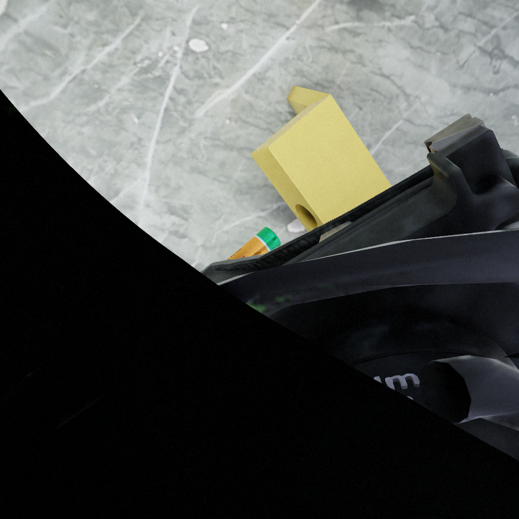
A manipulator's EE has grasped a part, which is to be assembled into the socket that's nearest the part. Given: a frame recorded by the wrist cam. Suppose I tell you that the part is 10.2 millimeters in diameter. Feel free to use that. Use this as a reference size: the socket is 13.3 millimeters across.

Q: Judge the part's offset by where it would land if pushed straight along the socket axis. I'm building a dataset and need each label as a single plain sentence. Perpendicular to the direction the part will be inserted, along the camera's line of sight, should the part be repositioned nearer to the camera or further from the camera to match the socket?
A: It should be repositioned further from the camera.
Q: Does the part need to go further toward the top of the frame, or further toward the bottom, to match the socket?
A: Further toward the bottom
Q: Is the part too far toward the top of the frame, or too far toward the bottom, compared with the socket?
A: Too far toward the top
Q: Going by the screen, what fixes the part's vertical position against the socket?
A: Bring it lower
